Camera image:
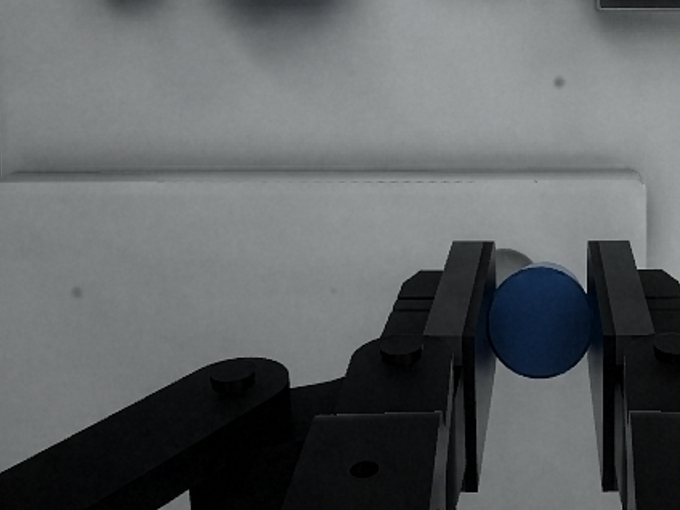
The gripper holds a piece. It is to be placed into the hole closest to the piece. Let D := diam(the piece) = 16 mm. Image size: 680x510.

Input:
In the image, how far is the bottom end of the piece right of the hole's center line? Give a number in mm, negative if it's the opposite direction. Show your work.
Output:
Leading end at (544, 302), hole at (503, 286)
Gap along the axis ≈ 24.8 mm
Pushed straight in, it lands at (545, 270)
Its miss has a component of 40.0 px right
Scale that way ≈ 4.45 px/mm
Offset = 40.0 / 4.45 = 9.0 mm
Final answer: 9.0
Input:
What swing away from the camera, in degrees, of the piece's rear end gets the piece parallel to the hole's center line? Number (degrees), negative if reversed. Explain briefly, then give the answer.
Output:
Leading end at (544, 302)
30 mm back along its center line: (542, 313)
If it were straight, that would be at (543, 355)
The difference has a component of 40.2 px closer to the camera
At about 5.92 px/mm, that's 40.2 / 5.92 = 6.8 mm
Its rear end leans asin(6.8 / 30) = 13° that way, so its leading end points farther from the camera
Final answer: 13
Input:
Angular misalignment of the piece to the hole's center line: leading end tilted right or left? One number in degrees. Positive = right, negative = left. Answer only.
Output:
2
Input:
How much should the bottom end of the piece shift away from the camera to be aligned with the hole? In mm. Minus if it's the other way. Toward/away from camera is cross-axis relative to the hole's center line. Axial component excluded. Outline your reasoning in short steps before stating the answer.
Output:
Leading end at (544, 302), hole at (503, 286)
Gap along the axis ≈ 24.8 mm
Pushed straight in, it lands at (545, 270)
Its miss has a component of 19.8 px closer to the camera
Scale that way ≈ 4.4 px/mm
Offset = 19.8 / 4.4 = 4.5 mm
Final answer: 4.5
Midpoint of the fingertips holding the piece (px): (541, 314)
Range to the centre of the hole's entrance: 21.6 cm
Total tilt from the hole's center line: 13 deg
